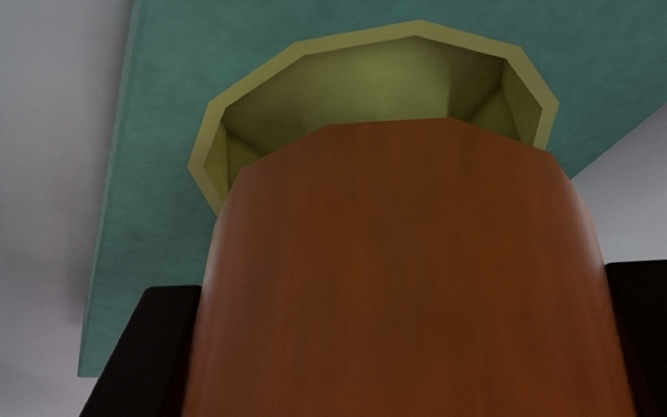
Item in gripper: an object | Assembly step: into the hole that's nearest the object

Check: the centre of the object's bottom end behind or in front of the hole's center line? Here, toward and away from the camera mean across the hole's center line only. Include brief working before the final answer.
Leading end at (396, 243), hole at (373, 164)
Gap along the axis ≈ 15.7 mm
Pushed straight in, it lands at (377, 140)
Its miss has a component of 22.3 px toward the viewer
Scale that way ≈ 4.26 px/mm
Offset = 22.3 / 4.26 = 5.2 mm
=> In front
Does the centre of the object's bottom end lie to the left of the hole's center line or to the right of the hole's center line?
Right
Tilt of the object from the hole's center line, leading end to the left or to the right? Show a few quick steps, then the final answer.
Leading end at (396, 243)
10 mm back along its center line: (398, 319)
If it were straight, that would be at (412, 322)
The difference has a component of 12.3 px to the left
At about 9.06 px/mm, that's 12.3 / 9.06 = 1.4 mm
Its tail end leans asin(1.4 / 10) = 8° that way, so its leading end points to the right
=> Right
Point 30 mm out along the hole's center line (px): (412, 374)
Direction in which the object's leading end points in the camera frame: [0.04, -0.80, 0.60]
